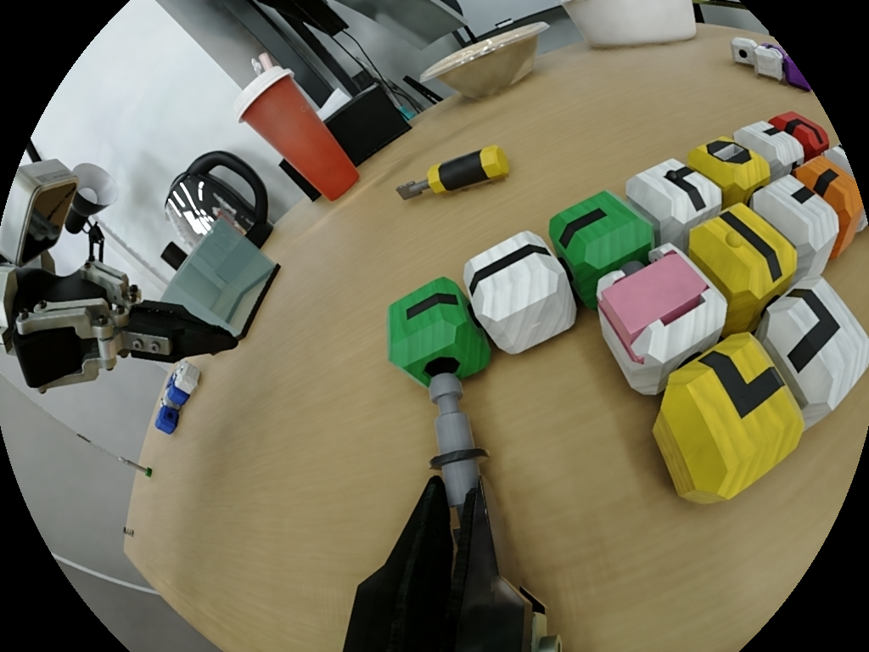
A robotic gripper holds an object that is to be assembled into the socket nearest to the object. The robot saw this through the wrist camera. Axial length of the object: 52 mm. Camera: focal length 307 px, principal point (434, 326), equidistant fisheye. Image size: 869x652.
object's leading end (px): (443, 378)
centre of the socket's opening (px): (442, 368)
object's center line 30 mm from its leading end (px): (461, 473)
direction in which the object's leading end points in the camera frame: [-0.15, -0.81, 0.57]
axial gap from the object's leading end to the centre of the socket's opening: 3 mm
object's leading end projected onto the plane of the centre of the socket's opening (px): (441, 369)
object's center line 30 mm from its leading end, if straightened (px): (461, 471)

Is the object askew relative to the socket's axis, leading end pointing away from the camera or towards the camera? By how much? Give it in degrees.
towards, 7 deg

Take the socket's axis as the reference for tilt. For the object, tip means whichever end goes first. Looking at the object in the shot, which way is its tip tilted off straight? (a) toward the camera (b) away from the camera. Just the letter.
a

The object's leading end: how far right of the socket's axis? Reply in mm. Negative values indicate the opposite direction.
0

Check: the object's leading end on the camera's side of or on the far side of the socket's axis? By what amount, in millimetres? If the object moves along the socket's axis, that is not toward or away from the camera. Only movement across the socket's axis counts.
0 mm
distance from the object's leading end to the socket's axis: 0 mm
